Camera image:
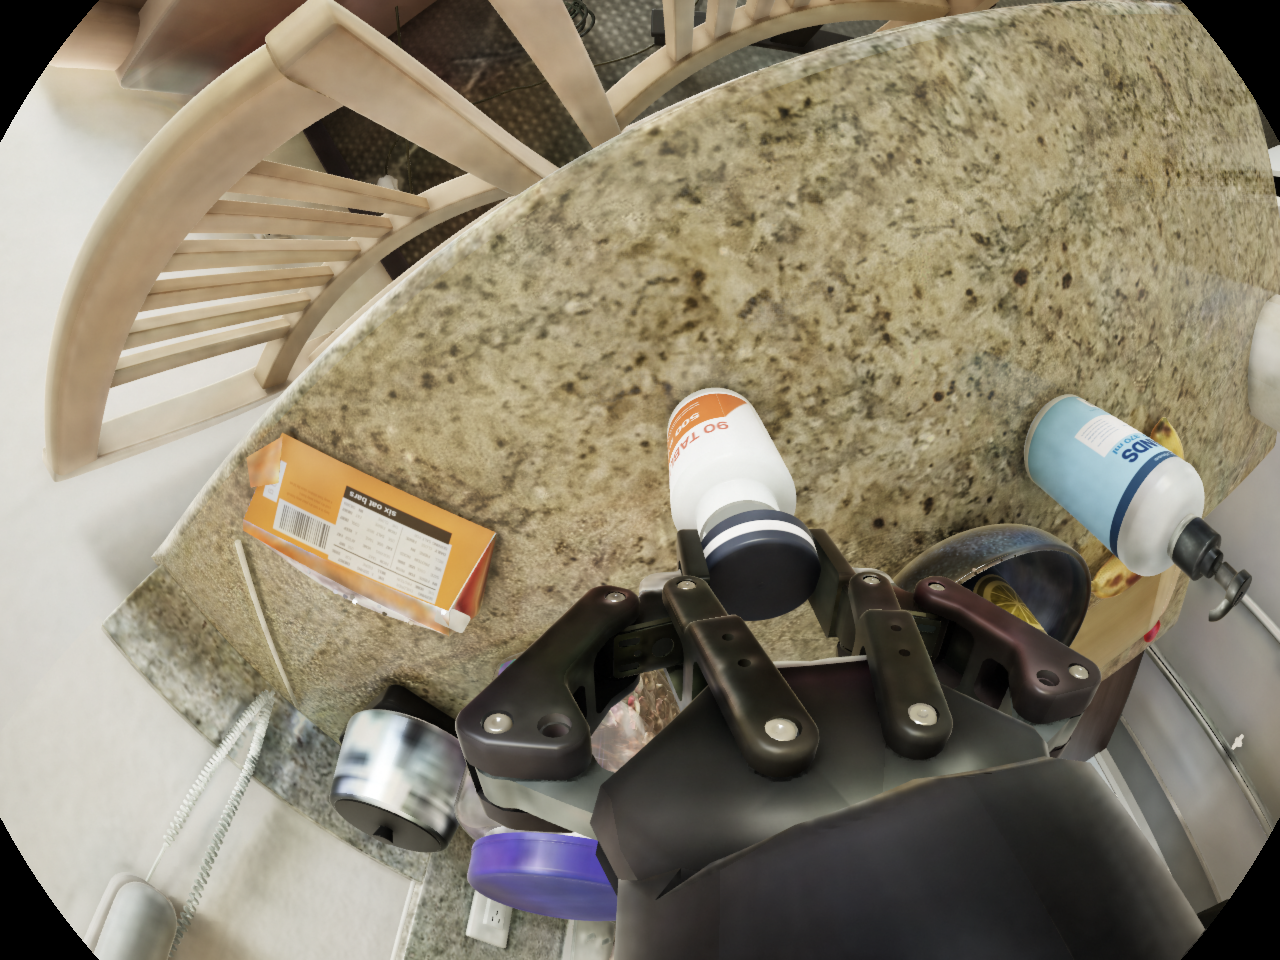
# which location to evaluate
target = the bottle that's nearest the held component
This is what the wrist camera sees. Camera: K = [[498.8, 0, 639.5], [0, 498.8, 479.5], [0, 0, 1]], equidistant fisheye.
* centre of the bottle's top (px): [743, 538]
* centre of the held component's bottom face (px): [755, 553]
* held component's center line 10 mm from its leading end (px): [759, 575]
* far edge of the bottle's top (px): [752, 571]
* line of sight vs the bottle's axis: 35°
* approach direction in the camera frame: [0.03, -0.46, 0.89]
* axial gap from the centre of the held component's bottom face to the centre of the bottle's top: 10.5 mm
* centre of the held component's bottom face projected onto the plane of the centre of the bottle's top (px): [750, 536]
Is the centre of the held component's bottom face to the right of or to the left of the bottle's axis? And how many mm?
2.7 mm right
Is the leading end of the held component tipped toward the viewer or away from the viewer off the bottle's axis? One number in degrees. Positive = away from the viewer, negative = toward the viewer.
-9
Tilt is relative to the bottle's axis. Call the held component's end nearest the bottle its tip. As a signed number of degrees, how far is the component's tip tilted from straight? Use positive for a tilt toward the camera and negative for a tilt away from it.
+9°
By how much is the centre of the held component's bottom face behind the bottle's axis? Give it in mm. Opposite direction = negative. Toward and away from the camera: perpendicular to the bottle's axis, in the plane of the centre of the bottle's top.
-0.2
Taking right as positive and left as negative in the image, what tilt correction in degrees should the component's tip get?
-3°
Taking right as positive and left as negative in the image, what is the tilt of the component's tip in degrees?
3°
